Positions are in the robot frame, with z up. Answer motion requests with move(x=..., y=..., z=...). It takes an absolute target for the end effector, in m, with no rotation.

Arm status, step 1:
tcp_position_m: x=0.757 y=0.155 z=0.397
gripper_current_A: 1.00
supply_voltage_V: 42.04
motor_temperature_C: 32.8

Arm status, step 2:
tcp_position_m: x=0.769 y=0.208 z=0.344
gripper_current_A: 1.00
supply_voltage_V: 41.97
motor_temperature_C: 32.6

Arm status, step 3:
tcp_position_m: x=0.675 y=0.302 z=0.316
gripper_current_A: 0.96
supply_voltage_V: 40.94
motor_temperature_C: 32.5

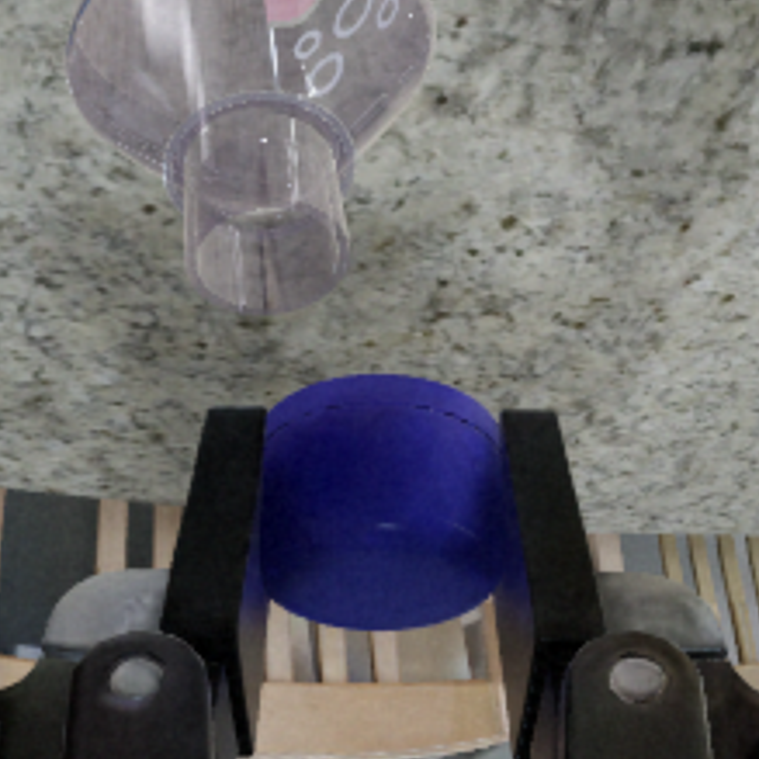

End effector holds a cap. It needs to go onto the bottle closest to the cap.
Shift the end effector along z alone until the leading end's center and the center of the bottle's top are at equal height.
move(x=0.675, y=0.302, z=0.278)
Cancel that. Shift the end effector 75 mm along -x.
move(x=0.600, y=0.302, z=0.316)
